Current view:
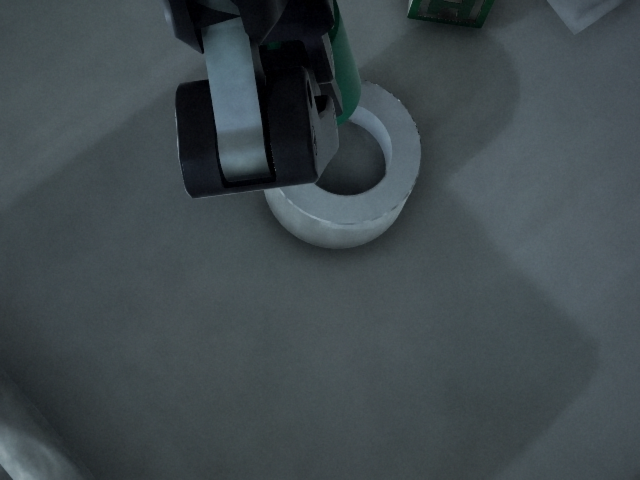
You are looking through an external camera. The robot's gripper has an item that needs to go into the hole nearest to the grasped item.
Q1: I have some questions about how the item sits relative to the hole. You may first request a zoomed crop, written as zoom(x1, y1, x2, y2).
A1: zoom(180, 0, 420, 240)
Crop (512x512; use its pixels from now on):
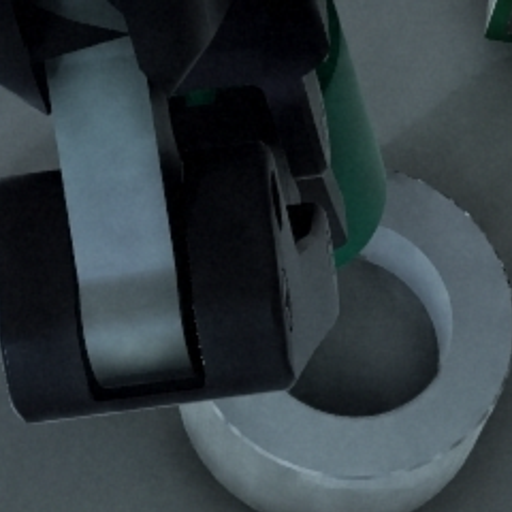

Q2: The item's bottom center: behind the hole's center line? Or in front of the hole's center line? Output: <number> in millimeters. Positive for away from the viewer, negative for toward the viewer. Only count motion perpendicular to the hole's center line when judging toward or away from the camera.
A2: 10

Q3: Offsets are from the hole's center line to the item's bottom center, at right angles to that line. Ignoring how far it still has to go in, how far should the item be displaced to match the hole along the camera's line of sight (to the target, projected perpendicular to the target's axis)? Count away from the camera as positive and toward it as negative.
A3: -10 mm

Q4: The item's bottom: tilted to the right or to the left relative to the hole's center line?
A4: right

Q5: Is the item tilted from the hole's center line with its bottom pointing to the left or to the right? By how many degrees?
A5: 12° right

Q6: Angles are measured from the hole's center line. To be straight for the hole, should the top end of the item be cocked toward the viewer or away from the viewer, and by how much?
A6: Away from the viewer, 6°

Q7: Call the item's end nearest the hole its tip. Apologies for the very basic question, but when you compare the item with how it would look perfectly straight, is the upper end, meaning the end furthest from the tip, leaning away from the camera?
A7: No

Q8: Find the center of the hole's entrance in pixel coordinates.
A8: (350, 317)

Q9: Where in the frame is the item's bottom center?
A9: (294, 191)

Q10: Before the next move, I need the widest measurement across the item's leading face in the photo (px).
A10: 187

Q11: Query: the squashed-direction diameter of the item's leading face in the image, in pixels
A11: 177

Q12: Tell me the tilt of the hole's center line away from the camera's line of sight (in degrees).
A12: 21

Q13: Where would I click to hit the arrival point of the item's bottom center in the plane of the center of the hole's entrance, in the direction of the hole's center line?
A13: (284, 243)
